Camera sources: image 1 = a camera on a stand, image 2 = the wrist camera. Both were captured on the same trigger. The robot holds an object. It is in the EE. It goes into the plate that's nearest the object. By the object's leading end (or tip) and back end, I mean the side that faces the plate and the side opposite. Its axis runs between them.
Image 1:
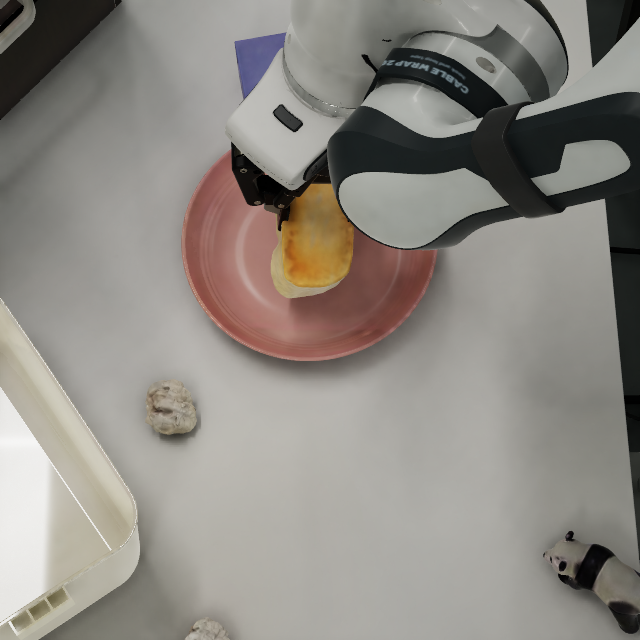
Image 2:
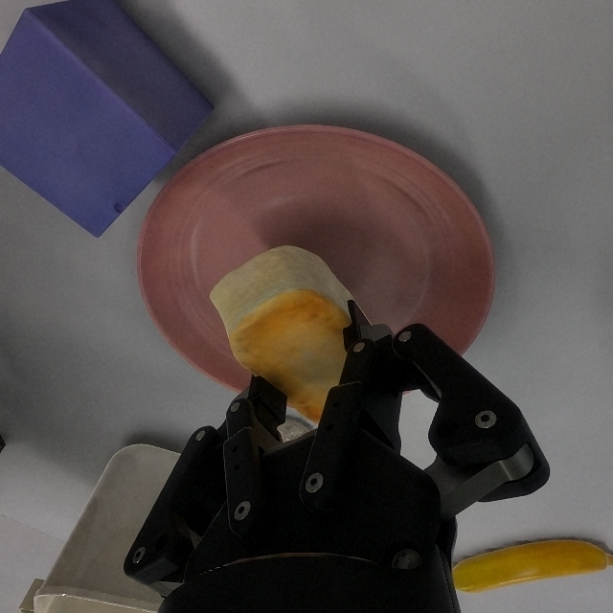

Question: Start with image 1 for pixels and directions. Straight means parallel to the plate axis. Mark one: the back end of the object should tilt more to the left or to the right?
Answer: left
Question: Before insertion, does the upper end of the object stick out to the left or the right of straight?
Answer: right
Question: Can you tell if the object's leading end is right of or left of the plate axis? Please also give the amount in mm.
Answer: 0 mm
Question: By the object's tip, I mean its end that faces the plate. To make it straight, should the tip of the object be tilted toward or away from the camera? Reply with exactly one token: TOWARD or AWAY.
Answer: TOWARD
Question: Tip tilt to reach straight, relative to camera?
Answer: 9° toward the camera.
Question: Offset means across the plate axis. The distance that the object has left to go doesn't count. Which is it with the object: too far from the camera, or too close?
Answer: Too far from the camera, 1 mm.
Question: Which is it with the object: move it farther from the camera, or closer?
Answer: Move it closer to the camera, 1 mm.
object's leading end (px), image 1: (308, 229)
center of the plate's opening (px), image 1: (309, 239)
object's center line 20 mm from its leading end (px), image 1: (312, 223)
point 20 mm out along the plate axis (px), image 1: (308, 229)
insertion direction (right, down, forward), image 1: [0.03, 0.34, 0.94]
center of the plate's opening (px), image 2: (311, 306)
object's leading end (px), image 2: (308, 324)
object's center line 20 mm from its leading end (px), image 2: (314, 351)
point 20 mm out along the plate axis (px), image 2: (308, 330)
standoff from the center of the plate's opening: 16 mm
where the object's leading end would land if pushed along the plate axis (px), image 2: (310, 304)
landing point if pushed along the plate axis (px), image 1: (309, 237)
